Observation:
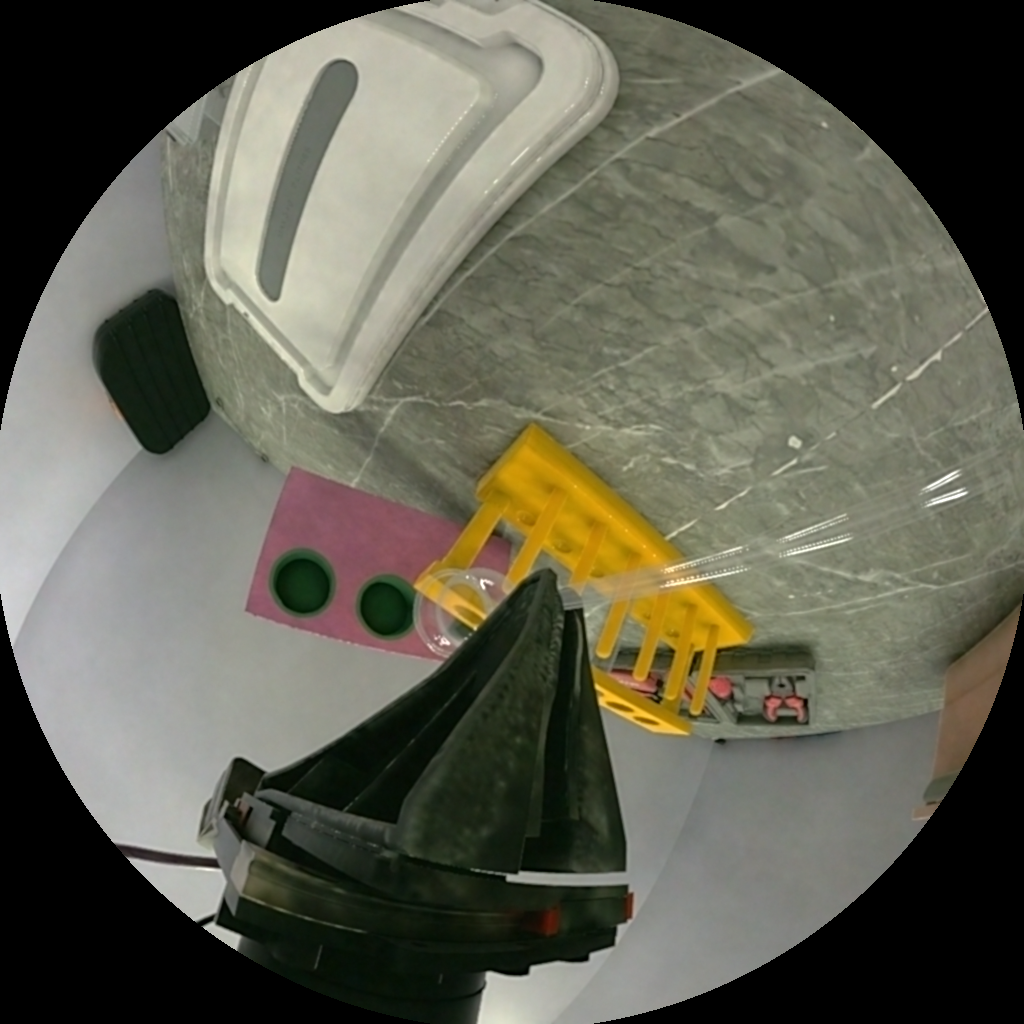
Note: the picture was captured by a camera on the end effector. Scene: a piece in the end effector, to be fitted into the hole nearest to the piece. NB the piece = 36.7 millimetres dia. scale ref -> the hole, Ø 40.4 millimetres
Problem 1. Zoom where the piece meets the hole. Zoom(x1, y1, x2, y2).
zoom(260, 280, 860, 880)
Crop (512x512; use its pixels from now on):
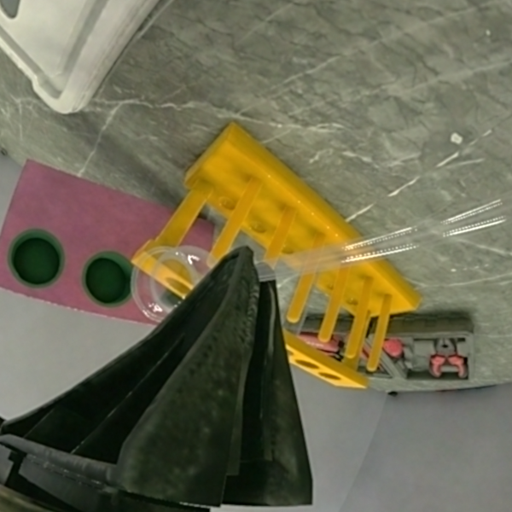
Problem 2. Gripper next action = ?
Tilt the piece's rear end 6.7° left, pivoting on its leading end. Shift the piece 3 mm left and 8 mm toward the top of the picture. Then guide it straight in.
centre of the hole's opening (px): [109, 279]
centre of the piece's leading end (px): [165, 284]
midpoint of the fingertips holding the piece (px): [228, 271]
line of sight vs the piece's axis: 30.0°
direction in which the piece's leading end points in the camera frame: [-0.63, 0.29, 0.72]
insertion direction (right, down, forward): [-0.53, 0.29, 0.80]
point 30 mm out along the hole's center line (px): [118, 277]
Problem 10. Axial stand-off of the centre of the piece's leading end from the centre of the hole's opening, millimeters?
Unclear when looking along the axis: roughly 93 to 119 mm. A side view would help.
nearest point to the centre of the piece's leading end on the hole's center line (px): [159, 266]
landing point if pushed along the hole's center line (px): [113, 289]
